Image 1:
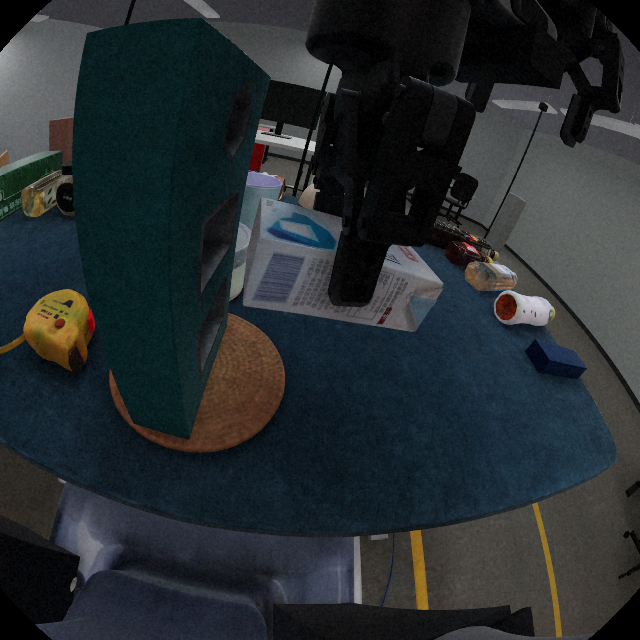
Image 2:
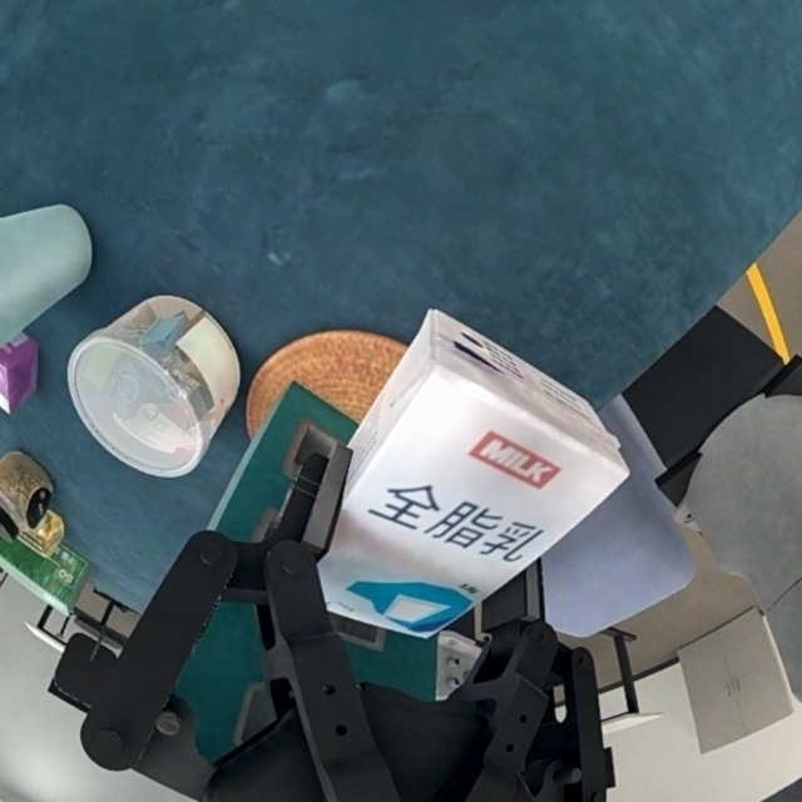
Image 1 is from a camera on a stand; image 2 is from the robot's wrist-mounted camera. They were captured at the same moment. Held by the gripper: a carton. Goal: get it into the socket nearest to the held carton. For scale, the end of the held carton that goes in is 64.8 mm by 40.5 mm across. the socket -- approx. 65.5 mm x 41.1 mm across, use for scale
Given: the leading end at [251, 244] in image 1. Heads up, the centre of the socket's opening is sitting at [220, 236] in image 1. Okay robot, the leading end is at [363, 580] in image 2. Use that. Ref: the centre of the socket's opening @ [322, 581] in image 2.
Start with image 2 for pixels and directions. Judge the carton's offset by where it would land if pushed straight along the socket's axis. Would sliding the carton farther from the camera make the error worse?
Yes

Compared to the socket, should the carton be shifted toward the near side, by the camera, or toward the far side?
Toward the near side, 3.2 mm.

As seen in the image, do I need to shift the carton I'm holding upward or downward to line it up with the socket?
upward

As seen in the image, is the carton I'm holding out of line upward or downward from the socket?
downward

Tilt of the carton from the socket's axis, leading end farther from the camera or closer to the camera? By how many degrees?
4° farther

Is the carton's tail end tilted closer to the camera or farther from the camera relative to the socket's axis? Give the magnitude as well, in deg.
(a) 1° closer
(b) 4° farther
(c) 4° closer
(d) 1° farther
c

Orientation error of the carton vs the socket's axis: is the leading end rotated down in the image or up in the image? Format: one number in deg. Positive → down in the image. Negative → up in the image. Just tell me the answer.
10

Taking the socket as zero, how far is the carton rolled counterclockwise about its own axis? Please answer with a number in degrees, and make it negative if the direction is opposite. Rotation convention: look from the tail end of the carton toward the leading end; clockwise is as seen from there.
-1
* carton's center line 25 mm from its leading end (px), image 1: [293, 253]
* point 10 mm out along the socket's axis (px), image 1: [236, 239]
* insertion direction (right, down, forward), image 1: [-0.96, -0.21, -0.17]
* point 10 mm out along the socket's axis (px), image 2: [334, 574]
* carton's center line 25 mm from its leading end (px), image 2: [391, 550]
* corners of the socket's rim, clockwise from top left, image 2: [272, 513], [384, 572], [376, 645], [244, 589]
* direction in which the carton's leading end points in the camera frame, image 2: [-0.49, 0.74, 0.47]
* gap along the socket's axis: 20.7 mm
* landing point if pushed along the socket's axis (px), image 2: [337, 594]
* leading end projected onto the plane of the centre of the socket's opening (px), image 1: [216, 237]

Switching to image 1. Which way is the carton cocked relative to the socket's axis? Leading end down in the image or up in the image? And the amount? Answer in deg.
1° down

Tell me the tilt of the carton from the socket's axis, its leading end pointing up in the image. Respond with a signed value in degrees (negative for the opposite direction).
-1
